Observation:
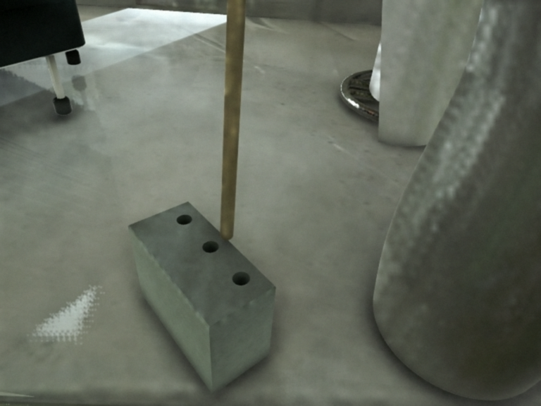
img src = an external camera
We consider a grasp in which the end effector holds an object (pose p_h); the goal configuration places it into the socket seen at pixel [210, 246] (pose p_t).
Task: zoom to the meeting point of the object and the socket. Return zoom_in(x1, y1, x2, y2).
zoom_in(180, 180, 280, 280)
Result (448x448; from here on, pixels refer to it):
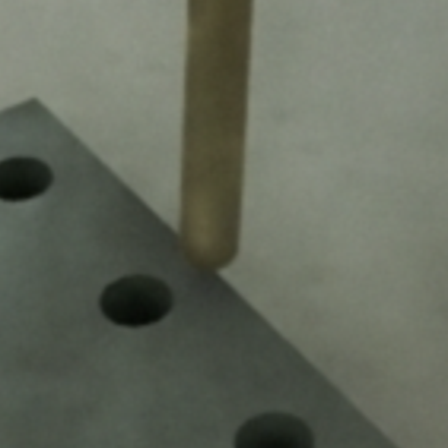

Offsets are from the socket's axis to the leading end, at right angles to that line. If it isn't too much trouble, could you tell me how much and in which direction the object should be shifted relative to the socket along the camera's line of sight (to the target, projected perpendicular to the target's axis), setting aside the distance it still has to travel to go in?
5 mm toward the camera

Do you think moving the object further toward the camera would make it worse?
No

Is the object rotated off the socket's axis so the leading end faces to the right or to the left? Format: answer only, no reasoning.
left

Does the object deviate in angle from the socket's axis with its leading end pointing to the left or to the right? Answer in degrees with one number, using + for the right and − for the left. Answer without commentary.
-3

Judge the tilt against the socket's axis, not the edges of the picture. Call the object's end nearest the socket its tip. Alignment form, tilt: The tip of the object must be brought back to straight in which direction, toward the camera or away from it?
The tip must be brought back 5° away from the camera.

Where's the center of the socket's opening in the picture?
(136, 300)

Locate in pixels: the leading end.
(209, 258)

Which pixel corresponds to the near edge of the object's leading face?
(210, 277)

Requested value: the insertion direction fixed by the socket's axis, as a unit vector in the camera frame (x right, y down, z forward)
[-0.06, 0.79, 0.61]

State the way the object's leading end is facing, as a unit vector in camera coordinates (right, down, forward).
[-0.09, 0.84, 0.53]

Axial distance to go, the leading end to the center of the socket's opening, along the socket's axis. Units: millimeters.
1 mm

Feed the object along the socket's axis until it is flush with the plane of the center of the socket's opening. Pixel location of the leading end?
(209, 263)

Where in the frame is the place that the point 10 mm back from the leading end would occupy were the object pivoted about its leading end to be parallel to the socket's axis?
(208, 179)

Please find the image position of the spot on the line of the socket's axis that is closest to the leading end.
(136, 295)
